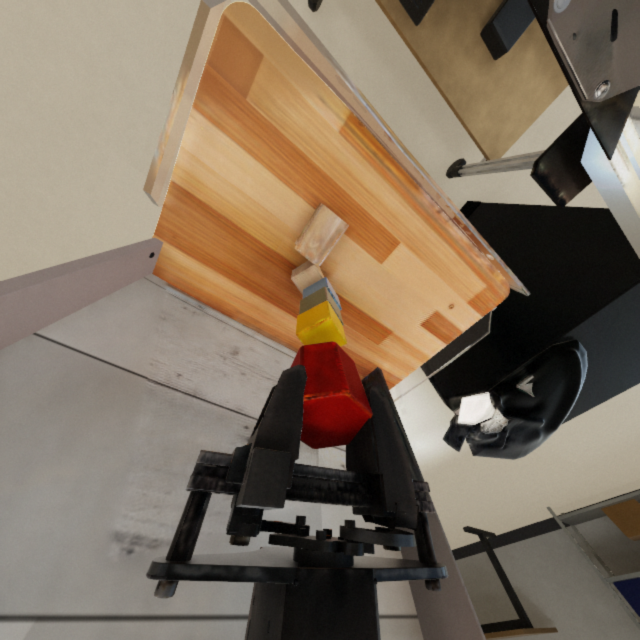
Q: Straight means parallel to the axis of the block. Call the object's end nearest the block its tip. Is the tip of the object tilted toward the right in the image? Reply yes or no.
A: no
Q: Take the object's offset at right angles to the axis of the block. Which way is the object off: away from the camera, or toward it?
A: away
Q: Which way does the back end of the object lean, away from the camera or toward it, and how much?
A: Toward the camera, 3 degrees.
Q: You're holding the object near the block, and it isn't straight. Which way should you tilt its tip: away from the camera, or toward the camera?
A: toward
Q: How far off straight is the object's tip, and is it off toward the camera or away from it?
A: 3°, away from the camera
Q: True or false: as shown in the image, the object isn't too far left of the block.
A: False
